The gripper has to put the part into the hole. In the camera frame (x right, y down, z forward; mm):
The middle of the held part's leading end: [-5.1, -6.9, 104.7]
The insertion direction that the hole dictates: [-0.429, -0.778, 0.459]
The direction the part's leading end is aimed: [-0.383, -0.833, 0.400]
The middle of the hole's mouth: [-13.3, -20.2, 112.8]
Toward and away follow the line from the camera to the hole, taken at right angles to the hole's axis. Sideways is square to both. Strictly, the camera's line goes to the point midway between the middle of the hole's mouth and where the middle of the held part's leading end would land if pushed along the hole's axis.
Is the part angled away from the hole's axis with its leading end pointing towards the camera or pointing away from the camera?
Towards

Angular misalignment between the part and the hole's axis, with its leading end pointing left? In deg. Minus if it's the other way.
-4

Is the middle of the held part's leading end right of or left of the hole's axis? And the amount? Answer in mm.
Right, 0.7 mm
